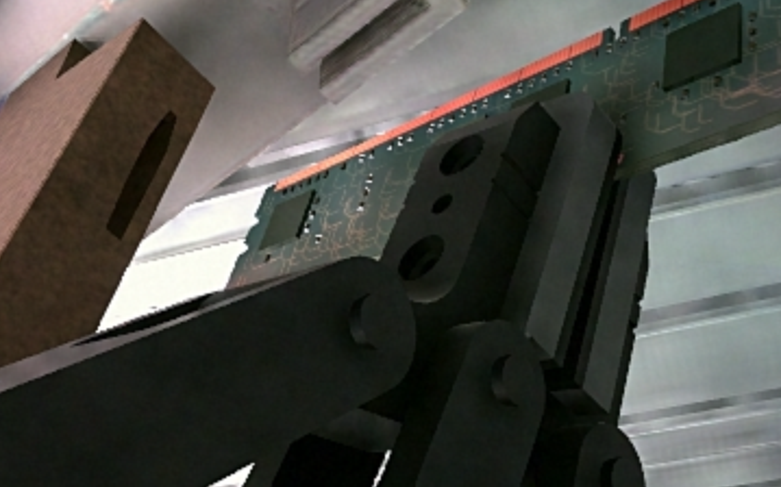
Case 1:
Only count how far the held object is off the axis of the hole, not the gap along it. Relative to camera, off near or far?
Far
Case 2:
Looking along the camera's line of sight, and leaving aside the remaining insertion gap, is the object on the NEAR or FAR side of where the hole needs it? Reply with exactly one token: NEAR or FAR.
FAR
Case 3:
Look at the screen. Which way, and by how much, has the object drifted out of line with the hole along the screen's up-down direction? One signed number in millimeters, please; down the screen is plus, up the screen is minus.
+21.1 mm
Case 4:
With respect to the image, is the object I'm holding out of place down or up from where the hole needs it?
down
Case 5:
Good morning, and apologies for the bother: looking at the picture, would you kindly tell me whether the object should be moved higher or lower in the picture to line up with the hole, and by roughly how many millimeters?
Higher, by 21.1 mm
